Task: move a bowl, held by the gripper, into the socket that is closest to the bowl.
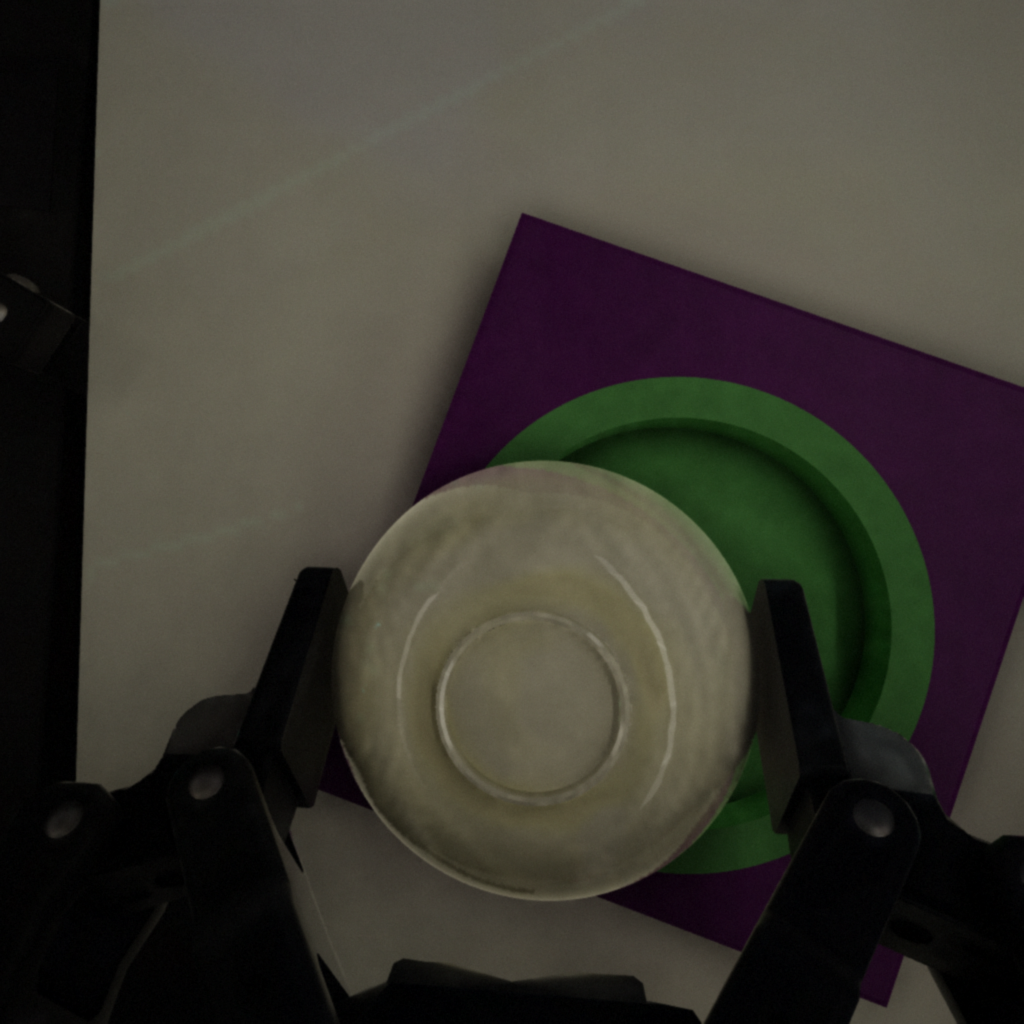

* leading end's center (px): (543, 668)
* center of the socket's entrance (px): (681, 621)
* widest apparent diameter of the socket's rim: 421 px
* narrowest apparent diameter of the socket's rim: 407 px
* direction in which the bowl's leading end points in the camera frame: [0.09, 0.06, 0.99]
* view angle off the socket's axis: 12°
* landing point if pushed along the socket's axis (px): (542, 659)
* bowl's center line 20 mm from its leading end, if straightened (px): (546, 686)
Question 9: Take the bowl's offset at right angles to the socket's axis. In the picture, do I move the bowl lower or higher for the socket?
Move it higher in the picture.
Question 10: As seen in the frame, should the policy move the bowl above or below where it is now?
Above
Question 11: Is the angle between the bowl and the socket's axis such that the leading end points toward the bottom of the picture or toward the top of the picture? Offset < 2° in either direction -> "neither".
neither
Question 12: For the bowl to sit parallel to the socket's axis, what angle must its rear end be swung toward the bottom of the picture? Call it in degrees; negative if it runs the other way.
+1
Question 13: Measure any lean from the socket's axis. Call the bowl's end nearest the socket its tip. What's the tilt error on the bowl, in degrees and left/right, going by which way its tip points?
4° right
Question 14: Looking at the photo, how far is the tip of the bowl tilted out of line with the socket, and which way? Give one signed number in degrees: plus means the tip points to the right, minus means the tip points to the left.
4°
